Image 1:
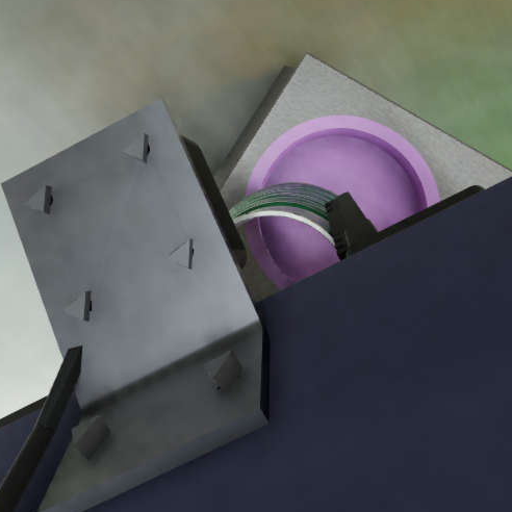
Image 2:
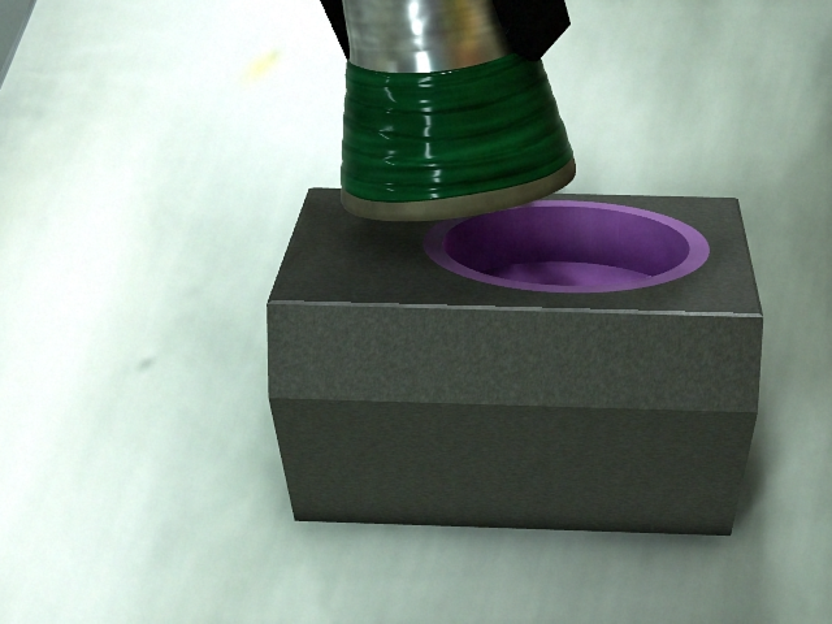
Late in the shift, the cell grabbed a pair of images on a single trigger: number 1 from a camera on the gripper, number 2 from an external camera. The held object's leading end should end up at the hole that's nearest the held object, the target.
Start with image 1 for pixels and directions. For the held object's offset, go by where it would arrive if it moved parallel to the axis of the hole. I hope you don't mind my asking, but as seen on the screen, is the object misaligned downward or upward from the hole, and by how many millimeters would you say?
Downward, 20.3 mm

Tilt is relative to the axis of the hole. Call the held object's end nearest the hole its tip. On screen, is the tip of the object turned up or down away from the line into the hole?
up

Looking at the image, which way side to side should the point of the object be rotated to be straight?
Left

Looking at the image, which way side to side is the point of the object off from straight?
Right

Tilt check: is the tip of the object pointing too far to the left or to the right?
right

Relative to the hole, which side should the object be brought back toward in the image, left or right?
Right

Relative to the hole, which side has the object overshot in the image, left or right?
Left

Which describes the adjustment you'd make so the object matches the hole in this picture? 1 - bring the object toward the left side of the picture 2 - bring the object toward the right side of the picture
2
